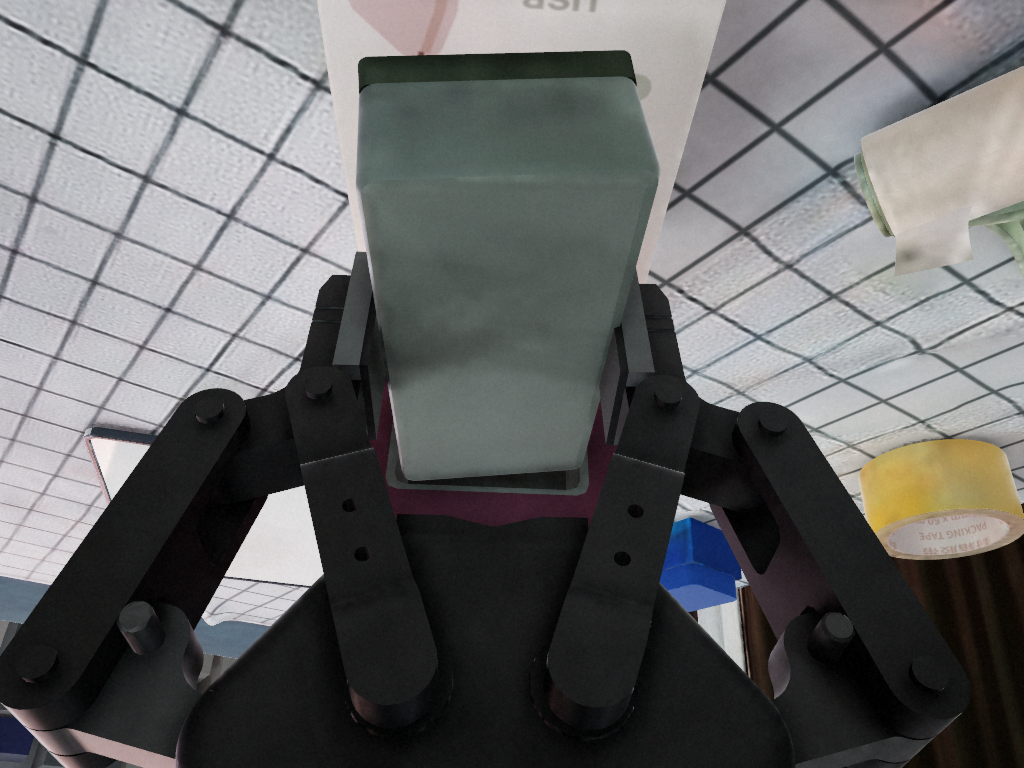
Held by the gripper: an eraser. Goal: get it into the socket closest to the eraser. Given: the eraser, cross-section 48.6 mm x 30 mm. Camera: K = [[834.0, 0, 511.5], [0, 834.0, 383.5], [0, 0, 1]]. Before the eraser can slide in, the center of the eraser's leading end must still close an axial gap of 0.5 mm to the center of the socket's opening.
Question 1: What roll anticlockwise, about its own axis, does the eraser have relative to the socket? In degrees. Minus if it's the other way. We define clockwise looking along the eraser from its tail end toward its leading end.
6.9
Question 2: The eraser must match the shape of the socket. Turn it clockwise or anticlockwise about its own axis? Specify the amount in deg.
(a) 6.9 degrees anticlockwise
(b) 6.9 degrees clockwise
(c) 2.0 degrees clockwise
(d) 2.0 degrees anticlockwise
b
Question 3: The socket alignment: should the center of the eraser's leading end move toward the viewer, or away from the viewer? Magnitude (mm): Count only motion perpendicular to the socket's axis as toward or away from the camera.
Toward, 1.7 mm
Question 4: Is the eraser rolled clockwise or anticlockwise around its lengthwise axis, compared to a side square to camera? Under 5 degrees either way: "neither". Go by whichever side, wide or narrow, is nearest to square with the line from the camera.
Anticlockwise
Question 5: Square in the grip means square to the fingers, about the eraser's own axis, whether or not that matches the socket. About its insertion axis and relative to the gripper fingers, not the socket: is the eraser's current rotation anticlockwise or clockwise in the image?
anticlockwise
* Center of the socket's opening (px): x=489, y=434
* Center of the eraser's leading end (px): x=489, y=428
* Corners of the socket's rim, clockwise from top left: x=404, y=382, x=578, y=390, x=580, y=490, x=394, y=483
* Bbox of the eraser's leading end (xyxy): [402, 378, 580, 483]
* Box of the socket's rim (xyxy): [394, 382, 580, 490]
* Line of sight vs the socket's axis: 27.4 degrees
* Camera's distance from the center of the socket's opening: 23.0 cm
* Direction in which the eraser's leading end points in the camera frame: [-0.04, 0.52, 0.86]
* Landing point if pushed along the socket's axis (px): x=489, y=429
